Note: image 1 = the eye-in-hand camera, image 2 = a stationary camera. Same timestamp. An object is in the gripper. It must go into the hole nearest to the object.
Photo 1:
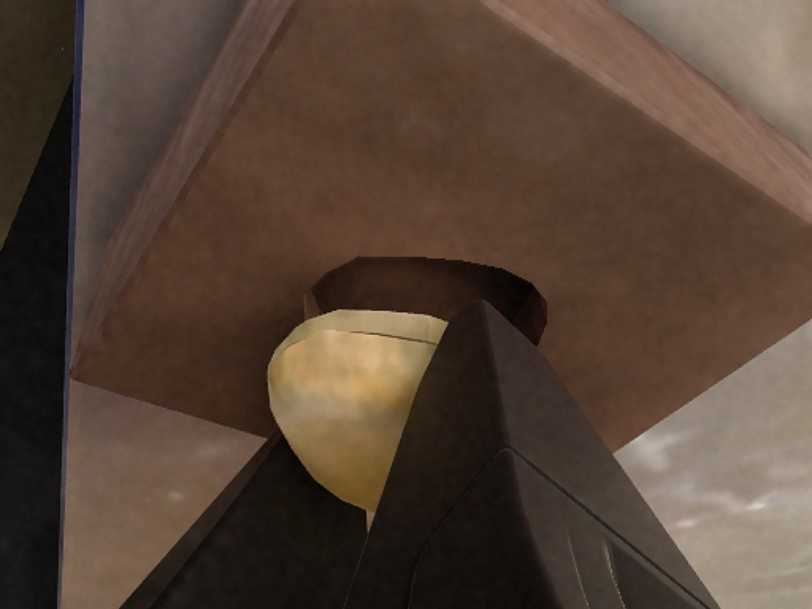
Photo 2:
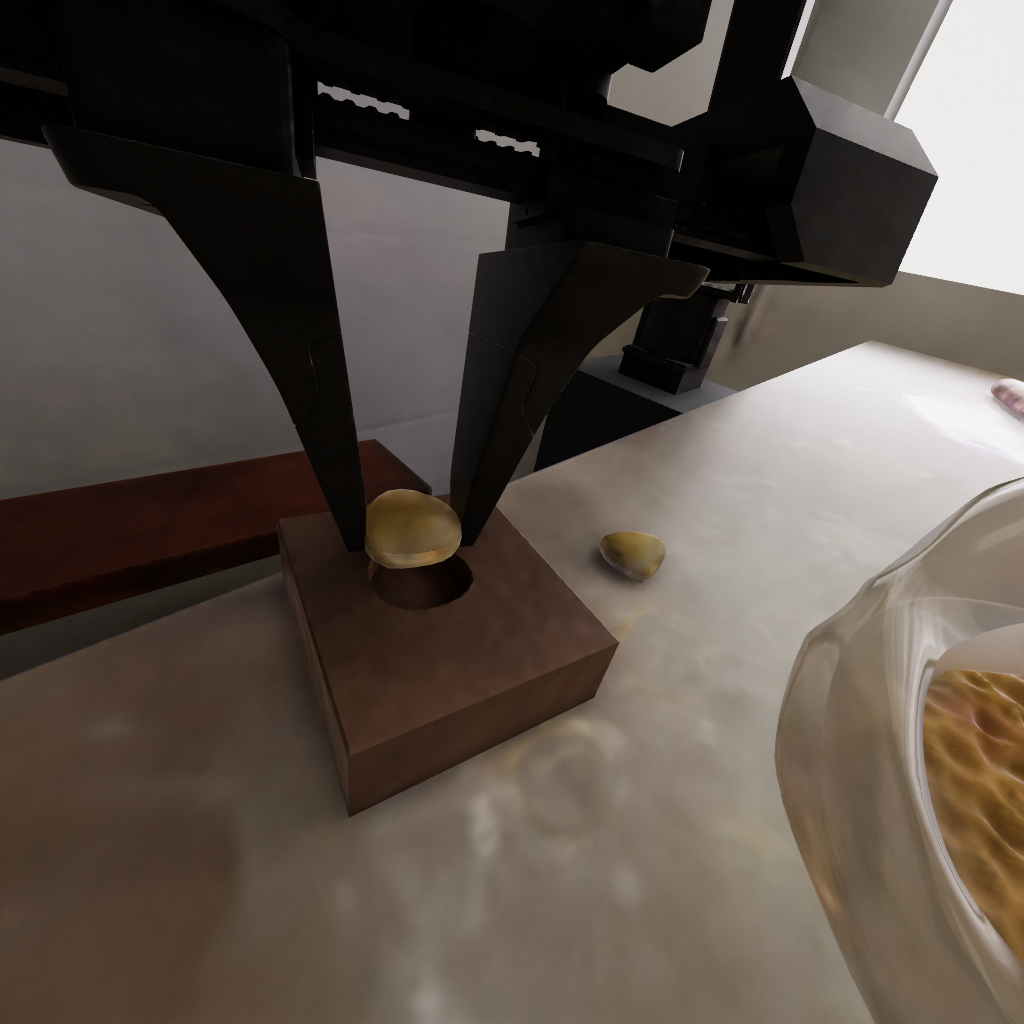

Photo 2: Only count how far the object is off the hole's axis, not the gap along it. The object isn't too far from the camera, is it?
Yes, it is.
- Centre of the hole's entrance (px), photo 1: x=420, y=332
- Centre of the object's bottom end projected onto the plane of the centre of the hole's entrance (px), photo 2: x=404, y=563
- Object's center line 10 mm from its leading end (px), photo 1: x=387, y=450
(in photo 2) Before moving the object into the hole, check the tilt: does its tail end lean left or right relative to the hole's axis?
Left
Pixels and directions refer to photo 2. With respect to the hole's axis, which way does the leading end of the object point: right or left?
Right
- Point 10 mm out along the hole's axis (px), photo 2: x=420, y=538
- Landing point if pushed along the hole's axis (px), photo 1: x=389, y=337
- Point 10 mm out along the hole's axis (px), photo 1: x=428, y=400
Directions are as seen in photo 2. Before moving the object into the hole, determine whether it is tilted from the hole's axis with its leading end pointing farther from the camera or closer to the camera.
Closer
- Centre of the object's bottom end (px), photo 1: x=392, y=381
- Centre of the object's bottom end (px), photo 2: x=405, y=544
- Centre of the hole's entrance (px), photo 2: x=417, y=567
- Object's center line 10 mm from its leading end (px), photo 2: x=407, y=509
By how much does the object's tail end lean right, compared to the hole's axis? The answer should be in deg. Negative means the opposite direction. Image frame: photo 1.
-6
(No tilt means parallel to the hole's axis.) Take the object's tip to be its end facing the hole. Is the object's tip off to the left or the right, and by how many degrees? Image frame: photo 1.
The right, 6°
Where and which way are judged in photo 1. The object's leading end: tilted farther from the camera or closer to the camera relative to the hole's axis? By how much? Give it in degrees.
7° farther
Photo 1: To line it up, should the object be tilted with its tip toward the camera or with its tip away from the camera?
Tilt it 7° with its tip toward the camera.
